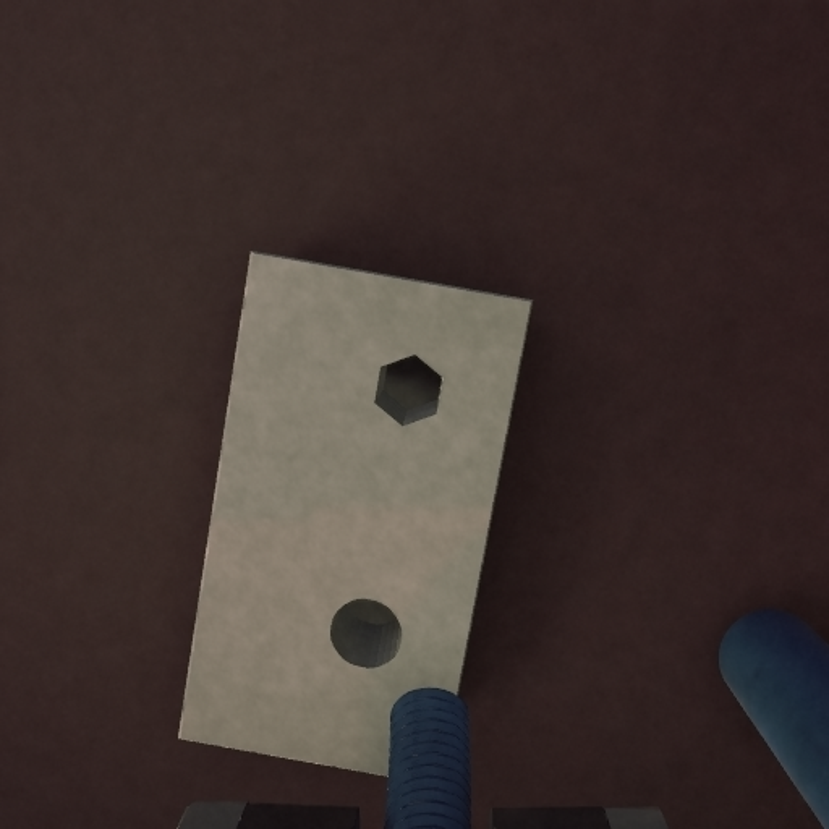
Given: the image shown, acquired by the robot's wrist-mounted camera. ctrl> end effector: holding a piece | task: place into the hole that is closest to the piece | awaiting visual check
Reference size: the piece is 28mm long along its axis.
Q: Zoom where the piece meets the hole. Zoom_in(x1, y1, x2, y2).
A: zoom_in(240, 439, 630, 829)
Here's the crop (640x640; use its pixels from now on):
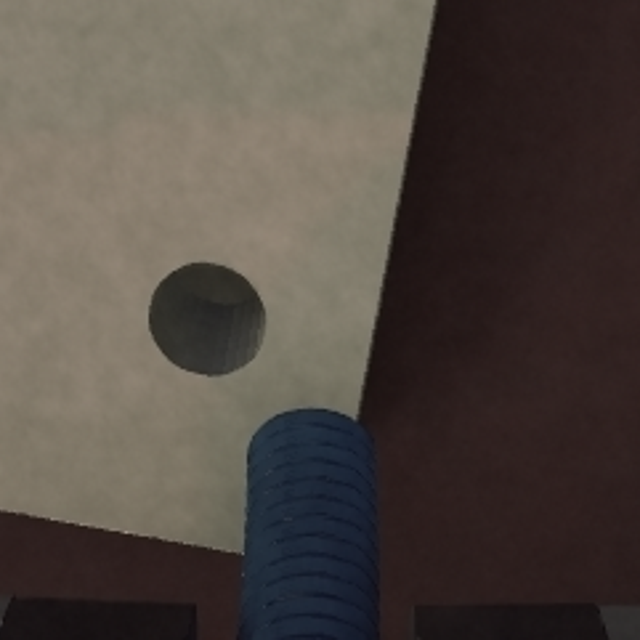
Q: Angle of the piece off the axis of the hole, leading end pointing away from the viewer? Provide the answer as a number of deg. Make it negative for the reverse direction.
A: -24
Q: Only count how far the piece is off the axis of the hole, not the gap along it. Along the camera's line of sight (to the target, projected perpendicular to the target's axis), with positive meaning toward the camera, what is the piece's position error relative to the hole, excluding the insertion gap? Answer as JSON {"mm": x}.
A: {"mm": 3.3}
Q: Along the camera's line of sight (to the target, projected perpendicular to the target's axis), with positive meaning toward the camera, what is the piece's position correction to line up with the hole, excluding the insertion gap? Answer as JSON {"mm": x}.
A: {"mm": -3.3}
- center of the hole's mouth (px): (207, 319)
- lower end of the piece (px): (312, 446)
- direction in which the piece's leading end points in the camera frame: [0.05, -0.51, 0.86]
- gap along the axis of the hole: 27.8 mm
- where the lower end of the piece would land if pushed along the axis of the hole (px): (318, 294)
